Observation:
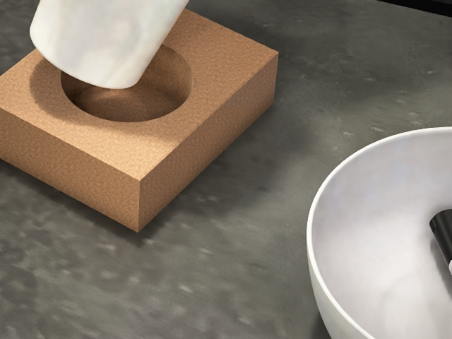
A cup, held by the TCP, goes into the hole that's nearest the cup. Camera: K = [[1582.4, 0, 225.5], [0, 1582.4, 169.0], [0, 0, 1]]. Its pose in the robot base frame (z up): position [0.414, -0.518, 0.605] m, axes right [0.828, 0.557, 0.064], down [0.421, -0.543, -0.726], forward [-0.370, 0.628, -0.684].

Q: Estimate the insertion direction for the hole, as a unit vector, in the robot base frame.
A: [0.00, 0.00, -1.00]

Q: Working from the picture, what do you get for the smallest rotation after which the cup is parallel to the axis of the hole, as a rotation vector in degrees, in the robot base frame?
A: [24, -12, 0]

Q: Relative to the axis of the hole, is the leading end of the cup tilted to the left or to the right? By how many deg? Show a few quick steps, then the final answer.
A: Leading end at [83, 55]
30 mm back along its center line: [106, 10]
If it were straight, that would be at [83, 12]
The difference has a component of 22.6 px to the right
At about 1.88 px/mm, that's 22.6 / 1.88 = 12.0 mm
Its top leans asin(12.0 / 30) = 24° that way, so its leading end points to the left
Answer: Left, 24°

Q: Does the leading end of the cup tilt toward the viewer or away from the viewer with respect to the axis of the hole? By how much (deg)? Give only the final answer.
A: Toward, 13°

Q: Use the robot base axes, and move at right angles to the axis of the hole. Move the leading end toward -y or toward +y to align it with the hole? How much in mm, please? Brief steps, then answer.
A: Move to the right ≈ 24.1 mm, along [0.80, 0.60, 0.00]
Move away from the viewer ≈ 0.6 mm, along [-0.60, 0.80, 0.00]
y: 24.1 × 0.6 + 0.6 × 0.8 = 14.9 mm
Answer: +y, 14.9 mm

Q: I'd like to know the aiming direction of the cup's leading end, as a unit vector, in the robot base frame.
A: [-0.20, -0.41, -0.89]

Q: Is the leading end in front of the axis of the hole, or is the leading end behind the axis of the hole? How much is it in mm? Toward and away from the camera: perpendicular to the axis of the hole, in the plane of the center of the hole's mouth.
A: In front, 0.6 mm

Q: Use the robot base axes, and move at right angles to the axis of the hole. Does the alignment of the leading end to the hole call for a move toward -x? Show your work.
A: Move to the right ≈ 24.1 mm, along [0.80, 0.60, 0.00]
Move away from the viewer ≈ 0.6 mm, along [-0.60, 0.80, 0.00]
x: 24.1 × 0.8 + 0.6 × -0.6 = 18.9 mm
Answer: No

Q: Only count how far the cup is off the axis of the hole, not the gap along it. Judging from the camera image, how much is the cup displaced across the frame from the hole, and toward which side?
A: 24.1 mm toward the left

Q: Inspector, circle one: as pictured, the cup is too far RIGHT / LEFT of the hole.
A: Left

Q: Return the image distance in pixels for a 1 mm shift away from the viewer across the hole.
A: 1.2

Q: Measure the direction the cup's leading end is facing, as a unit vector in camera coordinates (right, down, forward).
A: [-0.45, 0.79, 0.43]

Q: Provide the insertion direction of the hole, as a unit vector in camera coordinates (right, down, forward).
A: [-0.06, 0.73, 0.68]

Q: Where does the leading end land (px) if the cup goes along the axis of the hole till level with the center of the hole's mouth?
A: [83, 78]
